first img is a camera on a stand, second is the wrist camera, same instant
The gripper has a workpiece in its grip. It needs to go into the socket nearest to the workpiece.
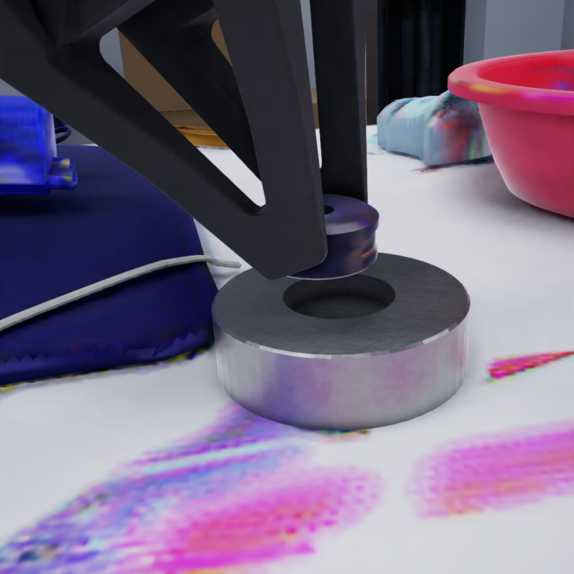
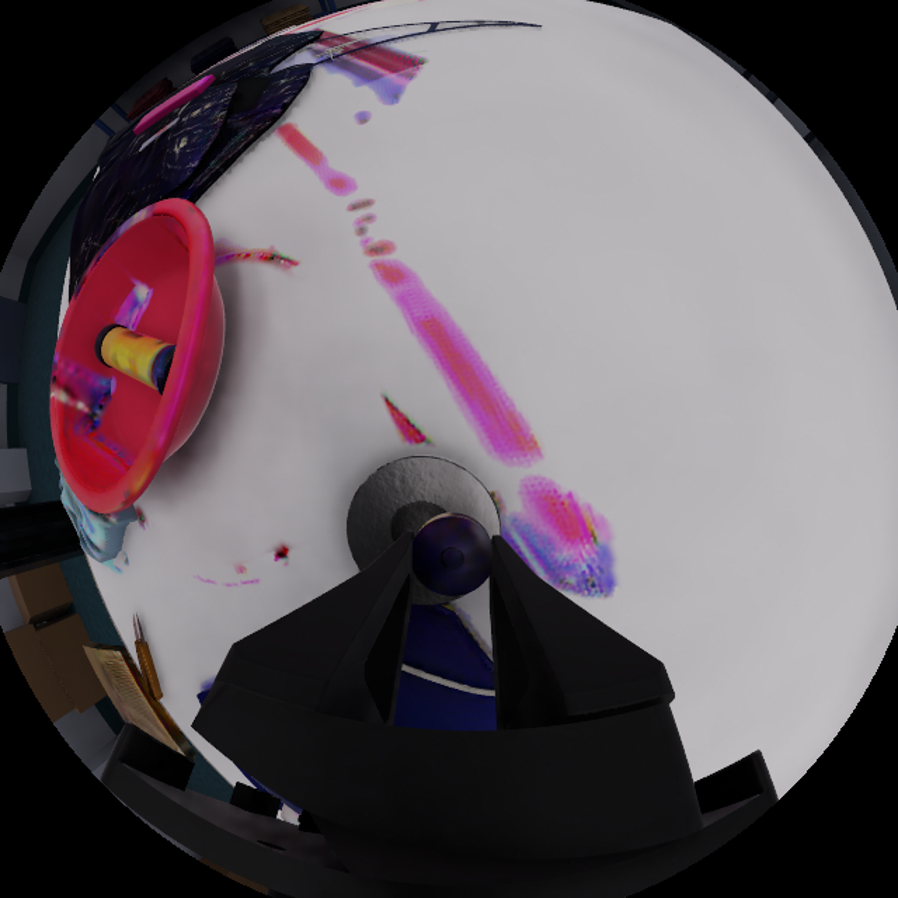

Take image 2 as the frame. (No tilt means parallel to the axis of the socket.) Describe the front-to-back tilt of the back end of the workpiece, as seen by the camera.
Leaning toward the camera
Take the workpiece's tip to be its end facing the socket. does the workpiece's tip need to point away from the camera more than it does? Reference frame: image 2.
no
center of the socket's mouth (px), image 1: (338, 294)
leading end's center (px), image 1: (316, 257)
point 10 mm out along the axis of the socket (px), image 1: (337, 257)
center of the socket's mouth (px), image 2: (421, 535)
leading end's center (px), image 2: (452, 549)
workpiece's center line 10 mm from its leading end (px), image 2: (452, 557)
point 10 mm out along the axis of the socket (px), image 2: (418, 542)
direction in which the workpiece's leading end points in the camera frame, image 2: [0.03, 0.04, 1.00]
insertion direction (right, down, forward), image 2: [0.04, -0.01, 1.00]
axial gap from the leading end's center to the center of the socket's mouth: 14.7 mm
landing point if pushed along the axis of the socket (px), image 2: (453, 538)
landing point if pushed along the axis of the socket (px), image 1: (318, 315)
